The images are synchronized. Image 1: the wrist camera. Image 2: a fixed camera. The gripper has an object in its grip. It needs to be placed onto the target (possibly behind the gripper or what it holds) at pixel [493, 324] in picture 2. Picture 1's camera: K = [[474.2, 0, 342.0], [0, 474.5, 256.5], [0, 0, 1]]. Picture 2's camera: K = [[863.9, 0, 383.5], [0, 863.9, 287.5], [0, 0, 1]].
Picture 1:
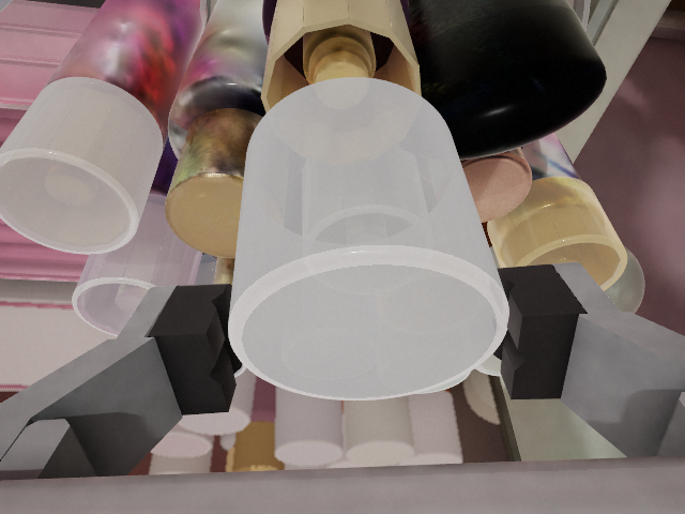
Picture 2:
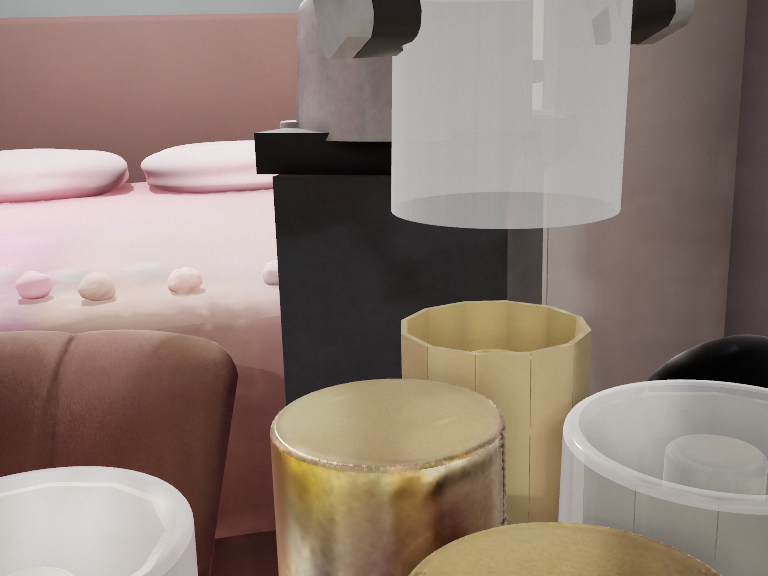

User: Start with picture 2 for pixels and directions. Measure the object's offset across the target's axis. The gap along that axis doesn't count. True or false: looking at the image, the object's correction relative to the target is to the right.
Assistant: False

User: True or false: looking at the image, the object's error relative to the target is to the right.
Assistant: True

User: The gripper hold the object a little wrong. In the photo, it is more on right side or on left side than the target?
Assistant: Right side

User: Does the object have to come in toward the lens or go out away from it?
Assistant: out

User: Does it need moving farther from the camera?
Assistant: Yes.

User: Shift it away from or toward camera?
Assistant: Away
